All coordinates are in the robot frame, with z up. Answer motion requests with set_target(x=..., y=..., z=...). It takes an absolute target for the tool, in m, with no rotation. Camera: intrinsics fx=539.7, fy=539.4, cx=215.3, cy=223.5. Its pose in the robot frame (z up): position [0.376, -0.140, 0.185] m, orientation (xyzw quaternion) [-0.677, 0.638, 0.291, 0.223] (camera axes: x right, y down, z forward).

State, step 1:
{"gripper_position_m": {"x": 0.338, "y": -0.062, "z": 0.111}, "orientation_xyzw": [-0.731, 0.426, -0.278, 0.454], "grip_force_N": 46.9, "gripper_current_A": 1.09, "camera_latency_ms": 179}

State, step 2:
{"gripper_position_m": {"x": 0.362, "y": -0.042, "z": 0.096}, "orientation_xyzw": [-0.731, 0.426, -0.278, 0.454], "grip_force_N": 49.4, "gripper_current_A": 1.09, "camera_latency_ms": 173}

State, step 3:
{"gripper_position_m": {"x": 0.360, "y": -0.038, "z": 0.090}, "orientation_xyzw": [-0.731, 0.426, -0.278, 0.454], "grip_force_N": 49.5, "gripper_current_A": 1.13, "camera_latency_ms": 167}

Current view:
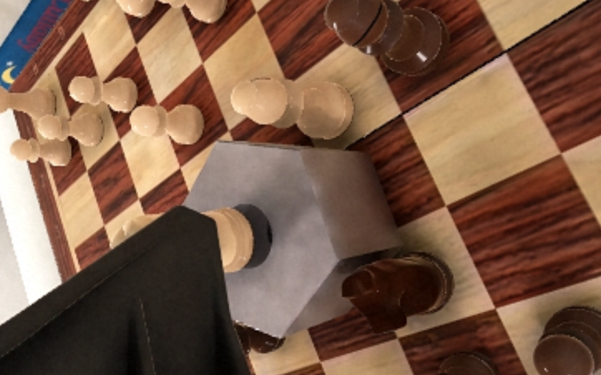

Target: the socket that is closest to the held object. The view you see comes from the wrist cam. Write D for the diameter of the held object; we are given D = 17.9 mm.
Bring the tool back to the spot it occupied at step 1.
set_target(x=0.338, y=-0.062, z=0.111)
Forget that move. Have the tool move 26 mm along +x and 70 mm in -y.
set_target(x=0.386, y=-0.108, z=0.090)
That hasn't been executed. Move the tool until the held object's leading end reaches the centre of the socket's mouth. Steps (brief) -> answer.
Now at {"x": 0.360, "y": -0.038, "z": 0.090}
Move by {"x": 0.001, "y": -0.002, "z": -0.005}
x: 0.360 + 0.001 = 0.361
y: -0.038 - 0.002 = -0.040
z: 0.090 - 0.005 = 0.085
So: set_target(x=0.361, y=-0.040, z=0.085)
